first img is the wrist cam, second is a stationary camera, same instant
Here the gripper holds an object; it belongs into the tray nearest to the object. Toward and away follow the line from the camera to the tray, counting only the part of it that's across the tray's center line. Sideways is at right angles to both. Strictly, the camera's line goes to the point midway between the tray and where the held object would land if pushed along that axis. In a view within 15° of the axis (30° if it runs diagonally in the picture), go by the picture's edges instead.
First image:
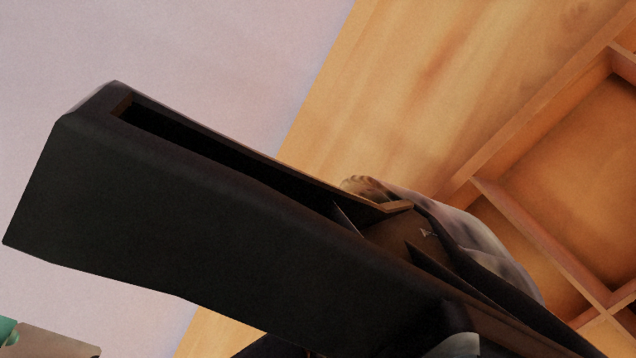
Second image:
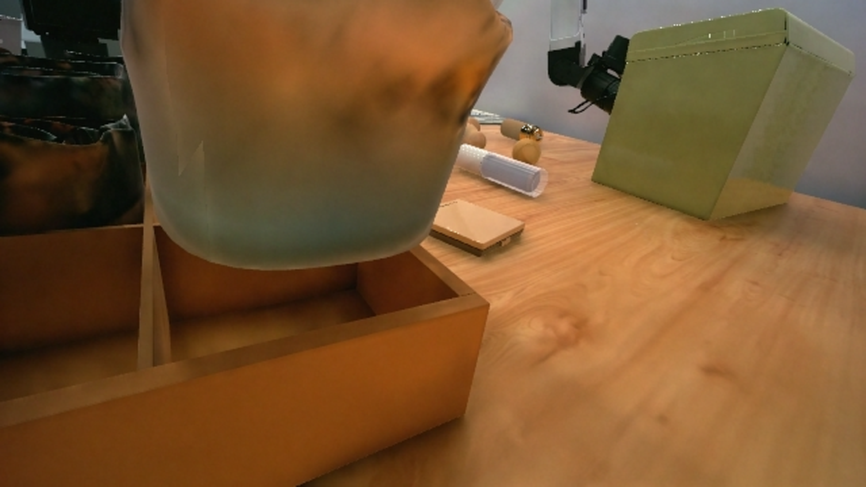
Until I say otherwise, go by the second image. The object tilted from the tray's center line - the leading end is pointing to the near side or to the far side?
Far side
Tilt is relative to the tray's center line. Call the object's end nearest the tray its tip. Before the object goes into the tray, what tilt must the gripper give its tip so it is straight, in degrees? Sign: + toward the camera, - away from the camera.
+15.8°
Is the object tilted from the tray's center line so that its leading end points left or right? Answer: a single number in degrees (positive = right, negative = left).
-4.9
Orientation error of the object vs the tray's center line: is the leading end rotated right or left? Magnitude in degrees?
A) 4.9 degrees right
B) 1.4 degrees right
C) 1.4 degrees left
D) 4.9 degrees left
D
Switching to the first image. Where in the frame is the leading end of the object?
(444, 300)
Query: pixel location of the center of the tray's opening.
(465, 291)
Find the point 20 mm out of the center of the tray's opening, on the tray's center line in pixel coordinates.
(451, 297)
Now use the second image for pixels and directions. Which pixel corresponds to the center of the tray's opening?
(296, 259)
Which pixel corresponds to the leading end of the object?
(297, 180)
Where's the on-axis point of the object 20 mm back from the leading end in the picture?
(303, 120)
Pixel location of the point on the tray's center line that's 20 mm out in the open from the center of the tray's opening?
(296, 204)
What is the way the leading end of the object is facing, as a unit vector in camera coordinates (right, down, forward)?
[-0.29, 0.75, 0.60]
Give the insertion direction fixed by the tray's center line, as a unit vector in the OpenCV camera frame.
[-0.14, 0.90, 0.41]
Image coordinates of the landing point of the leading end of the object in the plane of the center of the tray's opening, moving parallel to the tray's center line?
(298, 259)
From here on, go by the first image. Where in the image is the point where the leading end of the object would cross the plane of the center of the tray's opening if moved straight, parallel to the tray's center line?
(465, 291)
